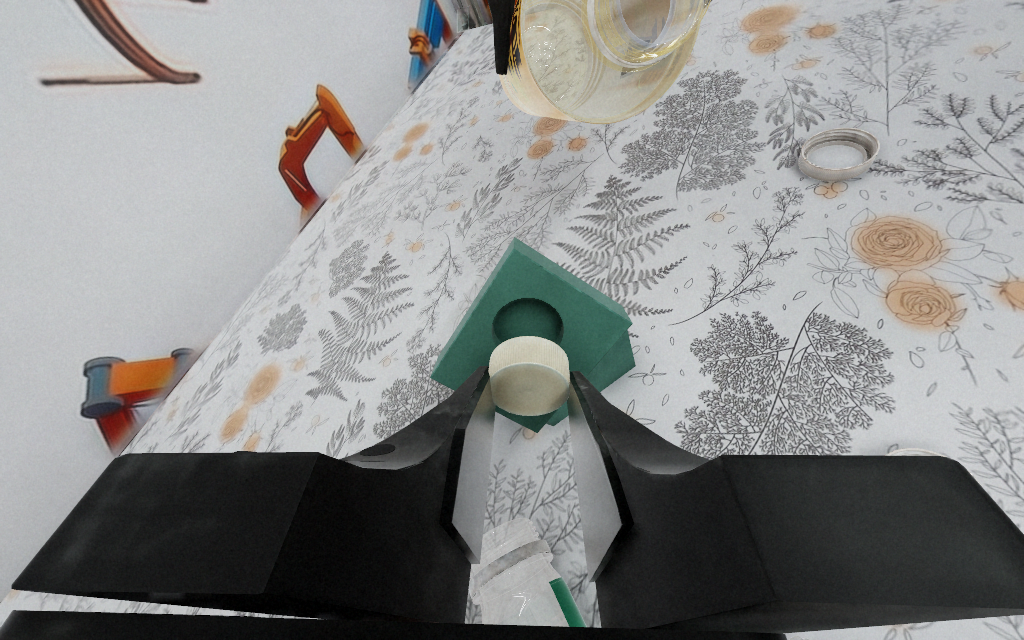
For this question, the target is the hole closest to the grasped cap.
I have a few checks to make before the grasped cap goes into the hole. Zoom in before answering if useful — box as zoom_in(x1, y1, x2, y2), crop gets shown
zoom_in(450, 250, 650, 450)
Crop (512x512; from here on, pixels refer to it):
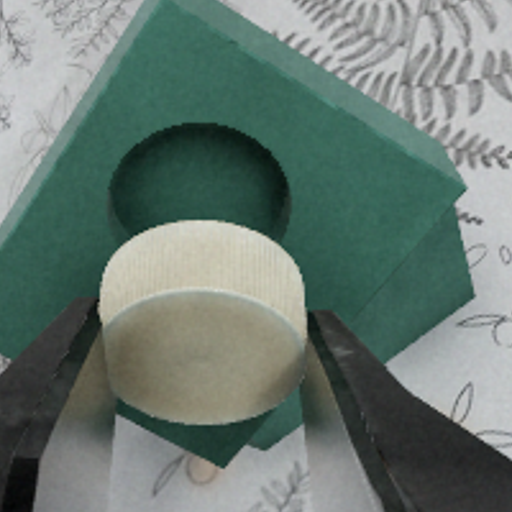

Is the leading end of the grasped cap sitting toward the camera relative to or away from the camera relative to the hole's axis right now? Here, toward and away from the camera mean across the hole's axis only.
away

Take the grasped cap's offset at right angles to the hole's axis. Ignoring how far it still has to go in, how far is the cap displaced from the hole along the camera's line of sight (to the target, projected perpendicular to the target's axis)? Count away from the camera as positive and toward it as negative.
+4.2 mm
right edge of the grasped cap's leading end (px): (303, 293)
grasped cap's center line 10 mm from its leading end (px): (200, 344)
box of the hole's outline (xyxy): [106, 122, 290, 287]

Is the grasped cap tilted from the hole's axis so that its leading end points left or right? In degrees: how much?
right, 2 degrees
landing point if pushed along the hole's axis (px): (200, 230)
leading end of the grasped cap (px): (202, 293)

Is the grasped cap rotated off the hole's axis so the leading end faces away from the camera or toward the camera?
toward
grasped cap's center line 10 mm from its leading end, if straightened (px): (203, 331)
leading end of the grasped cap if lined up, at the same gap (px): (200, 269)
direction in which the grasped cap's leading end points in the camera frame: [0.05, -0.65, 0.76]
